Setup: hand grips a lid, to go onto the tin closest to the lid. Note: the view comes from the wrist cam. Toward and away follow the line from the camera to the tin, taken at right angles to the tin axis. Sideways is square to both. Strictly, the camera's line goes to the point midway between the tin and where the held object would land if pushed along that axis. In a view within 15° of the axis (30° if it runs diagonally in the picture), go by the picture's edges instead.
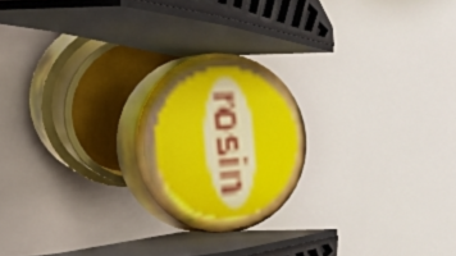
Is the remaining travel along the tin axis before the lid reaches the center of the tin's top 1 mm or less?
No
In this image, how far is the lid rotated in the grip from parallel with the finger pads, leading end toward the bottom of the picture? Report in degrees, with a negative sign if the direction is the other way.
0
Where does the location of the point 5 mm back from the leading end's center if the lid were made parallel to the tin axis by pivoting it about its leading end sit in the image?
[217, 149]
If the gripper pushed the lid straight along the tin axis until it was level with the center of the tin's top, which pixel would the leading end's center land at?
[181, 132]
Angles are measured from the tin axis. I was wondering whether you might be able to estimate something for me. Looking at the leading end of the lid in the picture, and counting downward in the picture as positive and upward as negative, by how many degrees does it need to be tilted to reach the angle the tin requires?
-13°
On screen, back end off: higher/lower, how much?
Higher, 13°
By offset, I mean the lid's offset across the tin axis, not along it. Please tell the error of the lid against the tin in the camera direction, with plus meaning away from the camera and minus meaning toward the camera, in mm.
+7 mm
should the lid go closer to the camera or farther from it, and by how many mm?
closer to the camera, 7 mm
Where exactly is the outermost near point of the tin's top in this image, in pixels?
[73, 75]
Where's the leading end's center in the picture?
[205, 143]
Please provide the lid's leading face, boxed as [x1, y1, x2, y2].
[116, 56, 286, 232]
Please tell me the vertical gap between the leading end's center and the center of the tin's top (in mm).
11
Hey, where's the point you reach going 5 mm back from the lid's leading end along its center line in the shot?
[220, 143]
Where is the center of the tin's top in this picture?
[147, 109]
